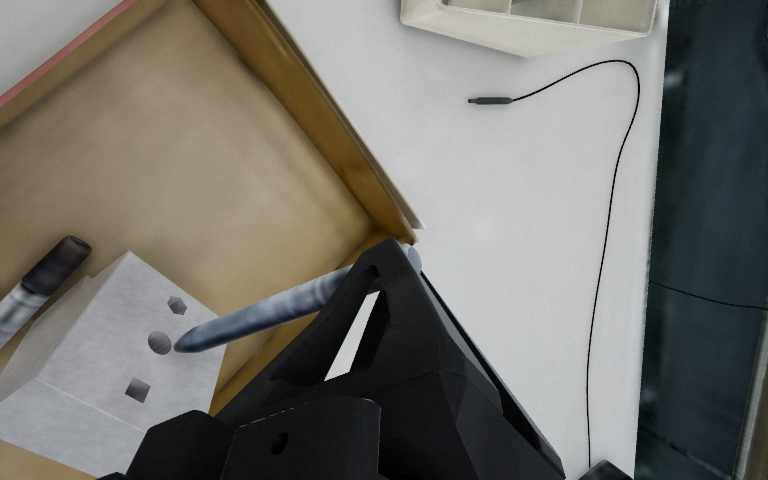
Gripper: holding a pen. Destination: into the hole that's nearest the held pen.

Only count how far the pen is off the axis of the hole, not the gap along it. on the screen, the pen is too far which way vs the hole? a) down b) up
a
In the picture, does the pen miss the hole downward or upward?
It misses downward in the picture.
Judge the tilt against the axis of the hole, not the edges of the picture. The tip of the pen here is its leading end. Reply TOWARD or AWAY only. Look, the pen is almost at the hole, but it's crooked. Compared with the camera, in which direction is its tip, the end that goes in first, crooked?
AWAY
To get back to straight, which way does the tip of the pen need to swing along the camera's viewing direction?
Toward the camera
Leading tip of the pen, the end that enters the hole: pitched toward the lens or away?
Away
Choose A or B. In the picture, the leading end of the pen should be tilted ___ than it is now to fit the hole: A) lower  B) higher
A
